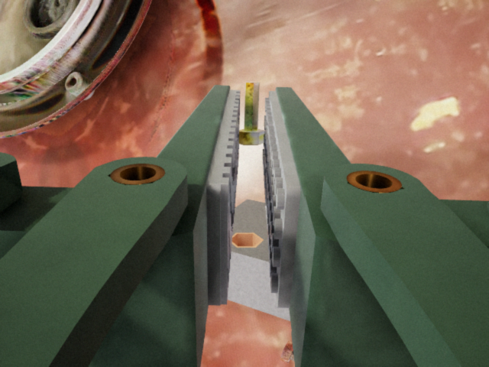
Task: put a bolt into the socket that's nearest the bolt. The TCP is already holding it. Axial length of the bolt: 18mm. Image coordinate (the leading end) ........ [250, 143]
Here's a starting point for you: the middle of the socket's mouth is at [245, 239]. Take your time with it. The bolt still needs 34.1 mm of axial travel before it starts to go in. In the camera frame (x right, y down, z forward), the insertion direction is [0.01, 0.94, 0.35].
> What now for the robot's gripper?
Swing the bolt's rear end 5 degrees closer to the camera, pivoting on its leading end. Move the bolt 0.0019 m left and 0.0031 m farther from the camera. Then push it straight in.
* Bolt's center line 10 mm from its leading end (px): [250, 109]
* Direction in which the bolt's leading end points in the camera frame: [0.02, 0.96, 0.27]
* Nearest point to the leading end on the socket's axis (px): [244, 140]
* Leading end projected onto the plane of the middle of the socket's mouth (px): [251, 244]
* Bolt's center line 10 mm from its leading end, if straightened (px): [250, 109]
